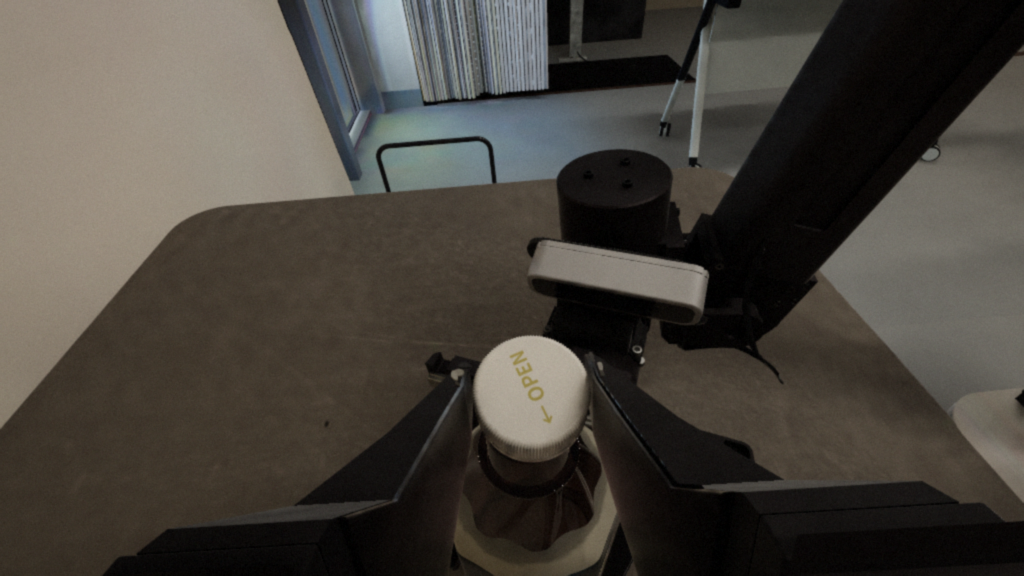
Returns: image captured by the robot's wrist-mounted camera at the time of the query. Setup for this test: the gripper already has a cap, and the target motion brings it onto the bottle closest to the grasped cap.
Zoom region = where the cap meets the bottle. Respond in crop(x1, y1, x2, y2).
crop(460, 310, 630, 480)
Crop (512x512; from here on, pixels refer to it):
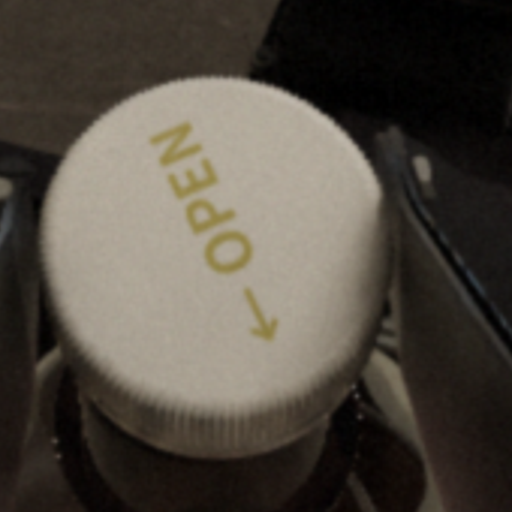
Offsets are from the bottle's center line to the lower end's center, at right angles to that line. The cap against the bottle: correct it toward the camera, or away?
toward the camera
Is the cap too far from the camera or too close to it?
Too far from the camera, by 1.8 mm.
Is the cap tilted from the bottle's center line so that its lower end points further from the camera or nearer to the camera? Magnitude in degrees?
further, 14 degrees
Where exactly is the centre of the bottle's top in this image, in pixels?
x=200, y=338
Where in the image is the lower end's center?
x=215, y=289
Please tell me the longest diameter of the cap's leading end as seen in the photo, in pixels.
324 px
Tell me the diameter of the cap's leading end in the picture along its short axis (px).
318 px
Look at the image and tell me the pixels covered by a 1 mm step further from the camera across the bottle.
9.6
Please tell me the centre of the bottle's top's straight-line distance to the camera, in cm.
13.2 cm
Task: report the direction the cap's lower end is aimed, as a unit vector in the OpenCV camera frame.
[0.05, 0.54, 0.84]
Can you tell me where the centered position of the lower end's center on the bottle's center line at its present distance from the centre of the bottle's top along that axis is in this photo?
x=198, y=307
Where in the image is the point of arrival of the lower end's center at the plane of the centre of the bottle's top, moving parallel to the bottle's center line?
x=217, y=321
